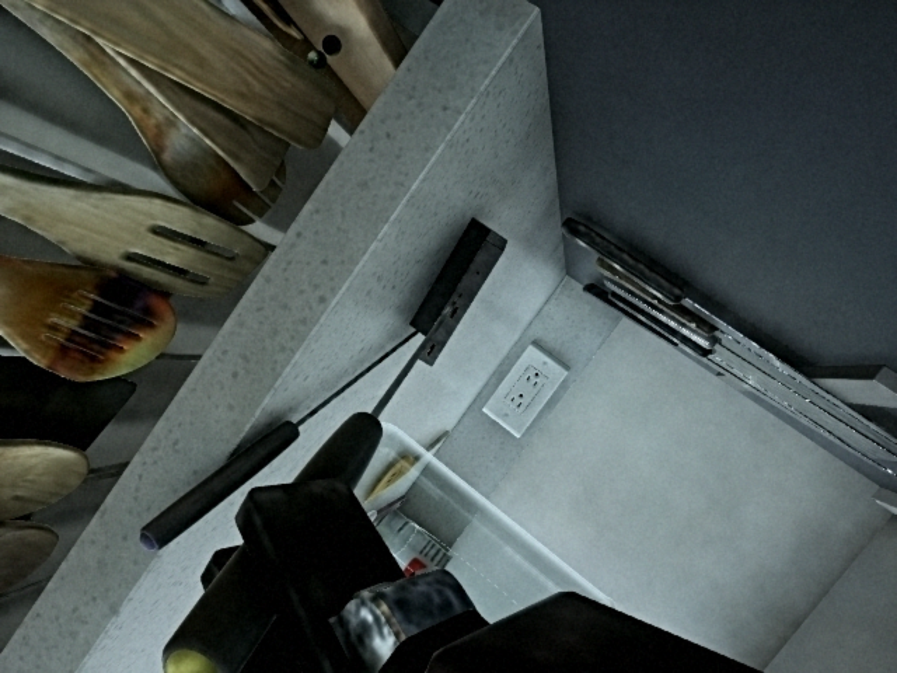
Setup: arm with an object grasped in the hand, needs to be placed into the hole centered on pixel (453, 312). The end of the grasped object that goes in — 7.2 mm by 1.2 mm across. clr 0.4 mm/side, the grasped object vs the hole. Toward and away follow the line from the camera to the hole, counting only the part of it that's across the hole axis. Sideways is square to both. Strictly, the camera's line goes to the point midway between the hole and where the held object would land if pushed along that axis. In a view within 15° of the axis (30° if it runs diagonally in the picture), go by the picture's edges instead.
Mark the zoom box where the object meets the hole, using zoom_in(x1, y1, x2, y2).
zoom_in(400, 210, 550, 360)
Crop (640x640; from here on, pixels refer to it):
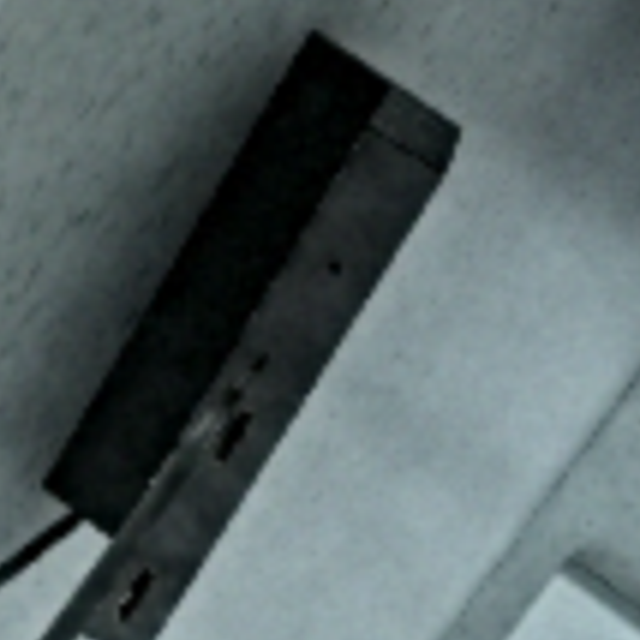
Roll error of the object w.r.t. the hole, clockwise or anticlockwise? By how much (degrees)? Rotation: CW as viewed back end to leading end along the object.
17° clockwise
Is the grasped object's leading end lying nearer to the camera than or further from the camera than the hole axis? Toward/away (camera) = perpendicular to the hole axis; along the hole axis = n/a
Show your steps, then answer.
Leading end at (246, 373), hole at (232, 436)
Gap along the axis ≈ 6.5 mm
Pushed straight in, it lands at (253, 360)
Its miss has a component of 76.9 px nearer to the camera
Scale that way ≈ 7.73 px/mm
Offset = 76.9 / 7.73 = 9.9 mm
Answer: Nearer
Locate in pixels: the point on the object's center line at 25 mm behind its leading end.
(209, 426)
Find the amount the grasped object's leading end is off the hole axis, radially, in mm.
10.2
